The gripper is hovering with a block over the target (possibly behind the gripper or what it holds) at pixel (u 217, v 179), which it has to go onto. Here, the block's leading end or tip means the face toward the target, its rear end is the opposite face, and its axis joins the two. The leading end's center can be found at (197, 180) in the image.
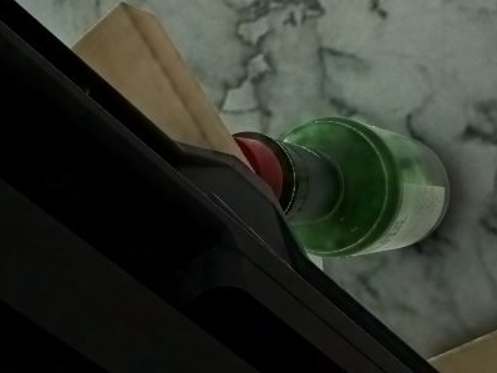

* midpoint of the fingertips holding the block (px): (193, 214)
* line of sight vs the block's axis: 27°
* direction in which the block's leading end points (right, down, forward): [0.45, 0.05, 0.89]

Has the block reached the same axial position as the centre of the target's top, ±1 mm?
no
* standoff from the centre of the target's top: 26.0 mm
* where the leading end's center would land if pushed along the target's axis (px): (245, 183)
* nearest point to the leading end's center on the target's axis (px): (166, 176)

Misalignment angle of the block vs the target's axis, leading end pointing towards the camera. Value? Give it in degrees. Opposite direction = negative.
-1

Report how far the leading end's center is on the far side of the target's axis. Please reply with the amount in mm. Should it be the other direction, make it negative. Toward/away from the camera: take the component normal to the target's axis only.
-7.8

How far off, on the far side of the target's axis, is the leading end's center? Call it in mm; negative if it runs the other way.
-7.8
